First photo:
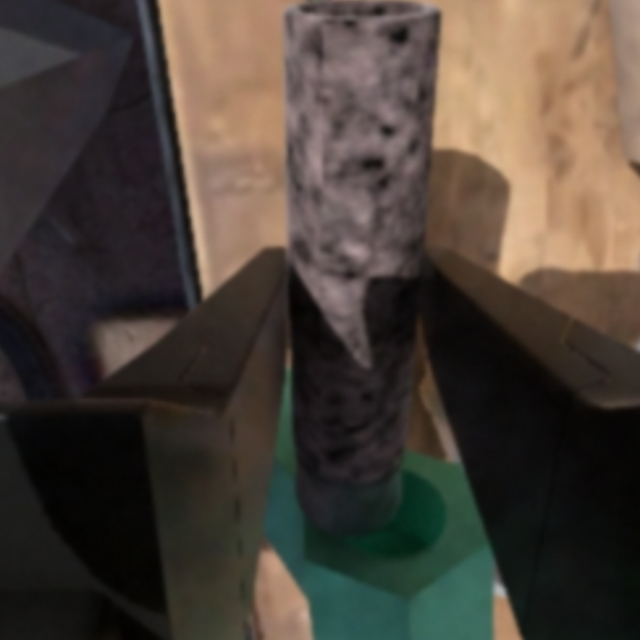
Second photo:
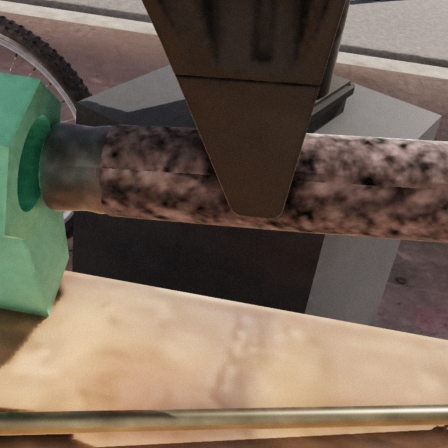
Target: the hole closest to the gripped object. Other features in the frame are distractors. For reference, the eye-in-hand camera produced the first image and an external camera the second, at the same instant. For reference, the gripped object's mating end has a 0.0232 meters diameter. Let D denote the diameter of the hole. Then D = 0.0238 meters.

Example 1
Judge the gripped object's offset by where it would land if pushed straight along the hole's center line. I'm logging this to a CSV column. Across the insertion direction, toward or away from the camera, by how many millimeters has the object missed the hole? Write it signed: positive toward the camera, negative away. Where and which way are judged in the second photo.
-9
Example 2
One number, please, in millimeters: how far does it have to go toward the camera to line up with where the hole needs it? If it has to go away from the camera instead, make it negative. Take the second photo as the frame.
+9 mm
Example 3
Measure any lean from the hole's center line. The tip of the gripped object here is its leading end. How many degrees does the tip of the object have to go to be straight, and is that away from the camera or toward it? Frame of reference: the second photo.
7°, toward the camera
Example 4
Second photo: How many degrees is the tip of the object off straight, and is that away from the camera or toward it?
7°, away from the camera
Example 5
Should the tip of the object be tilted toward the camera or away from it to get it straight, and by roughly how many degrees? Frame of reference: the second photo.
Toward the camera, 7°
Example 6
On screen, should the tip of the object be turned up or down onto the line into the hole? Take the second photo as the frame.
up
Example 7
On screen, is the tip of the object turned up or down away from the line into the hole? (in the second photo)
down
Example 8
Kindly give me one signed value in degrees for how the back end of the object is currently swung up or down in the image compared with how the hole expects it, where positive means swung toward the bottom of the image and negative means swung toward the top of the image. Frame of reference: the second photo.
-5°
